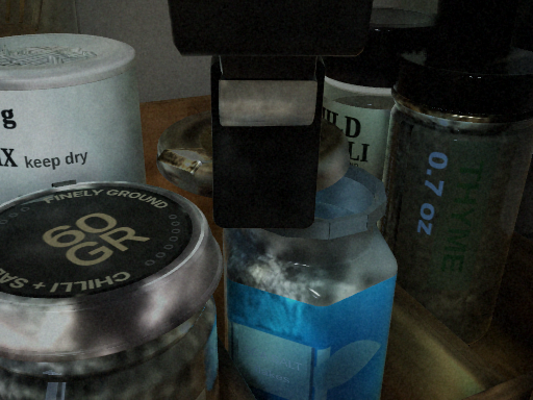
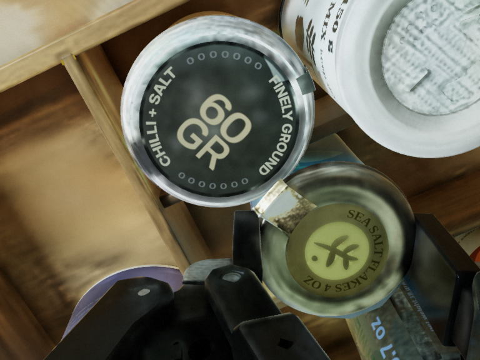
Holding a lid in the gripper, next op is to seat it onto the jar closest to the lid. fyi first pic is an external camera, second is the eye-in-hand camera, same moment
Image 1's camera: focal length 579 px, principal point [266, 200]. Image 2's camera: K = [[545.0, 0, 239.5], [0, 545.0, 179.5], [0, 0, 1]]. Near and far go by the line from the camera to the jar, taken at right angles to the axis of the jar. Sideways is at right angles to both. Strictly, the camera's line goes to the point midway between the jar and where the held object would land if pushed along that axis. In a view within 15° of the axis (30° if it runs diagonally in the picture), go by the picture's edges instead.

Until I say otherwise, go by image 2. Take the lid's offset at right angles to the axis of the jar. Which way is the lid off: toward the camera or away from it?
Toward the camera, 18 mm.
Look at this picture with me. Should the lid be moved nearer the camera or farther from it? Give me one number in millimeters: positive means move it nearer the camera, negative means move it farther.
-18 mm
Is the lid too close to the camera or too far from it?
Too close
